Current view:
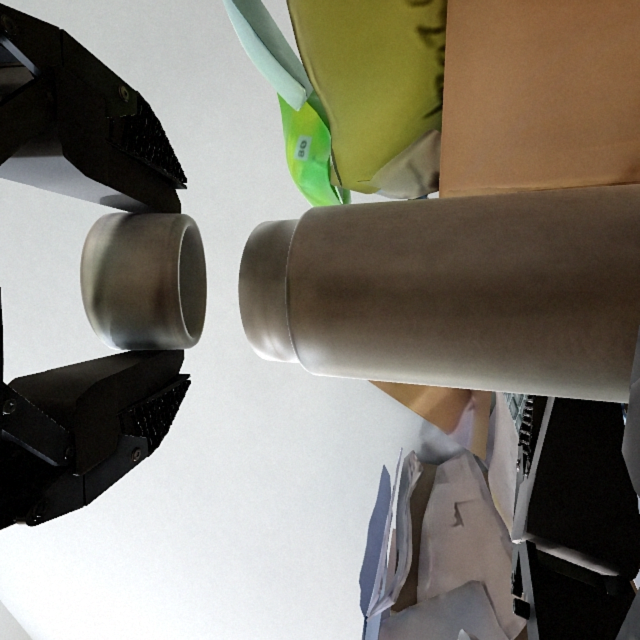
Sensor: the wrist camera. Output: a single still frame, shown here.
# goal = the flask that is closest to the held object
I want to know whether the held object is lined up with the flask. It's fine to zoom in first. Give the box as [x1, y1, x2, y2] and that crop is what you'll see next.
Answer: [80, 150, 380, 450]
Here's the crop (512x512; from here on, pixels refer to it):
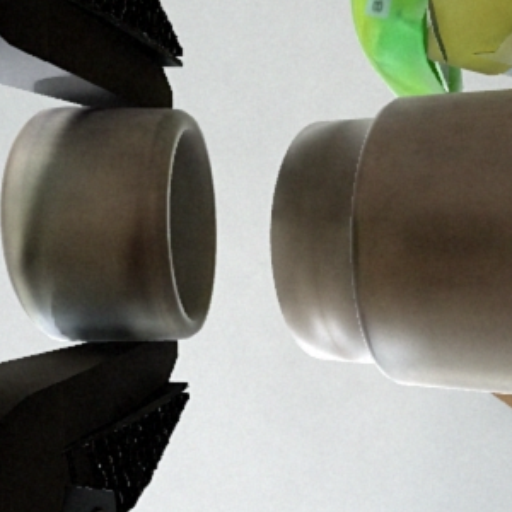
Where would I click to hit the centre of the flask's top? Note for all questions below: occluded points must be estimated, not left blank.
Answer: (330, 242)
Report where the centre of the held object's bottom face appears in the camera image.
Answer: (195, 226)
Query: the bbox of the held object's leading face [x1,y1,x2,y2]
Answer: [163, 110, 217, 337]
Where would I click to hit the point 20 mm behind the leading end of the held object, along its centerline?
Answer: (119, 225)
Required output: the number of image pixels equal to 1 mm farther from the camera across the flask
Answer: 1.9
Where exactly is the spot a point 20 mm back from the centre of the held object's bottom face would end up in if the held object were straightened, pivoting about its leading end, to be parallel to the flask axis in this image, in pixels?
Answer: (137, 226)
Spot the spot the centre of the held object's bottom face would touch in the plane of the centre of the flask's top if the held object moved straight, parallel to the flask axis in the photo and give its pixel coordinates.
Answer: (352, 225)
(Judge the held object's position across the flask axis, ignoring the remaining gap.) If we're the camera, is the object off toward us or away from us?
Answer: away from us
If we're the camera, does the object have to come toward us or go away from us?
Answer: toward us
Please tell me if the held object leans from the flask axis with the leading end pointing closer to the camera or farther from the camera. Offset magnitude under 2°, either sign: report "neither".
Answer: Farther
